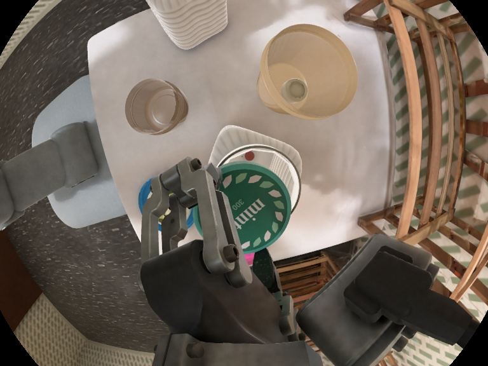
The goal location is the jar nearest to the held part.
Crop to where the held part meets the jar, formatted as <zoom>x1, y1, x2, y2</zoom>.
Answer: <zoom>130, 90, 350, 310</zoom>
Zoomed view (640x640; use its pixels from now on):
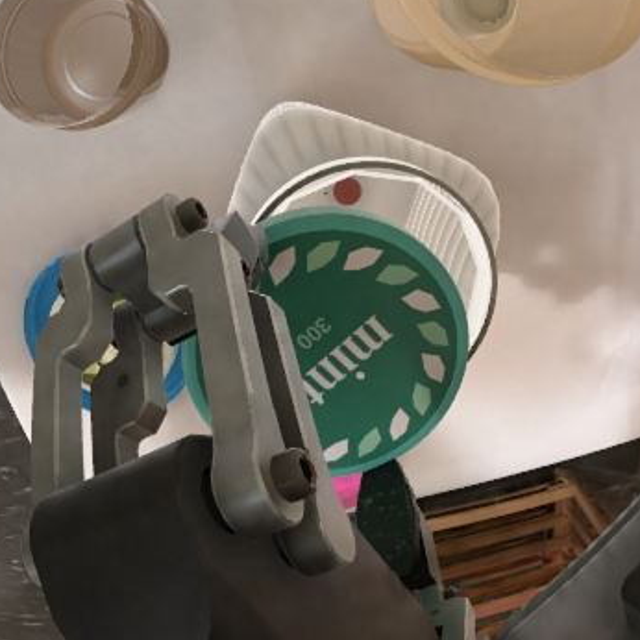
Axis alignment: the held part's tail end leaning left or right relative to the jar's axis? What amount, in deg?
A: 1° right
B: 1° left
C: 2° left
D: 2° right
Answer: D
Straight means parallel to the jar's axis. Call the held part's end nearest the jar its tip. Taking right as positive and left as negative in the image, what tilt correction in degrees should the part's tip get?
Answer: 2°
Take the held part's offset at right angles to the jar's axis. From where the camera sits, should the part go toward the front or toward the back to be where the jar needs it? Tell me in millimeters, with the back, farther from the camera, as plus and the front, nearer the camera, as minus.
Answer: -9.8 mm
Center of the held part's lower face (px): (325, 344)
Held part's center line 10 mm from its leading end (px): (328, 357)
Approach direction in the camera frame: [-0.08, -0.30, 0.95]
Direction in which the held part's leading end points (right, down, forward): [-0.10, -0.27, 0.96]
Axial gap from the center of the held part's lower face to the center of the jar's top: 3.3 mm
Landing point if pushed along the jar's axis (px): (324, 340)
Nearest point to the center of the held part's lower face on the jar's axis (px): (371, 301)
